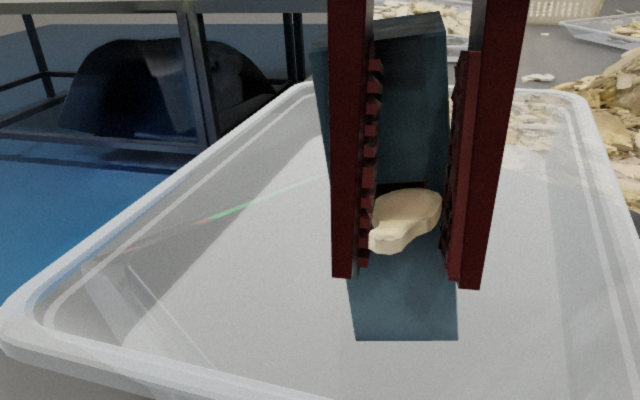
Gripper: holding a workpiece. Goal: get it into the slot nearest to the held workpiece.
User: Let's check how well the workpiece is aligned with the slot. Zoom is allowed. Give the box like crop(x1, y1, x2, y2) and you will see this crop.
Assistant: crop(280, 130, 520, 370)
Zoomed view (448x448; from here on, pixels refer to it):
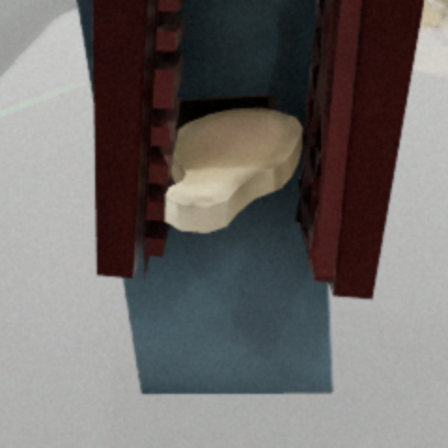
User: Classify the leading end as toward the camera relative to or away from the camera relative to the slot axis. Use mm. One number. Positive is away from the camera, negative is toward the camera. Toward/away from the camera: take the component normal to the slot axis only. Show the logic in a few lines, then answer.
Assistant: Leading end at (244, 117), slot at (202, 116)
Gap along the axis ≈ 2.3 mm
Pushed straight in, it lands at (244, 109)
Its miss has a component of 8.2 px toward the camera
Scale that way ≈ 6.62 px/mm
Offset = 8.2 / 6.62 = 1.2 mm
So: -1.2
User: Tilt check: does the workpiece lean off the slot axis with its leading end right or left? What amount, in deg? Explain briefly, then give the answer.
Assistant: Leading end at (244, 117)
30 mm back along its center line: (209, 202)
If it were straight, that would be at (243, 251)
The difference has a component of 37.0 px left
At about 9.85 px/mm, that's 37.0 / 9.85 = 3.8 mm
Its rear end leans asin(3.8 / 30) = 7° that way, so its leading end points right
So: Right, 7°
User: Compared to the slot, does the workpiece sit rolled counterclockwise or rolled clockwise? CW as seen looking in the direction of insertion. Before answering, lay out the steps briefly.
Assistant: Across its leading end, its midline runs from (215, 119) to (273, 116)
Matched to the slot, that would run from (215, 118) to (273, 117)
So it's rolled about 2° counterclockwise
So: Counterclockwise
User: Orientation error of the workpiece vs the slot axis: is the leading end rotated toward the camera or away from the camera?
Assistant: Away
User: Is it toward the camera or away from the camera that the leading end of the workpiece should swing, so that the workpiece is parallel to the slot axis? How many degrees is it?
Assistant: Toward, 10°
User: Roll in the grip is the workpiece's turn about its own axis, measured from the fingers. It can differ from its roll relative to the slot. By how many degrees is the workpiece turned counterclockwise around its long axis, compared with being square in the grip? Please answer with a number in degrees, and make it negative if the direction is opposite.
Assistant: +10
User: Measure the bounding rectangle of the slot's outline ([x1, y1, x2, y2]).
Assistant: [134, 95, 271, 136]
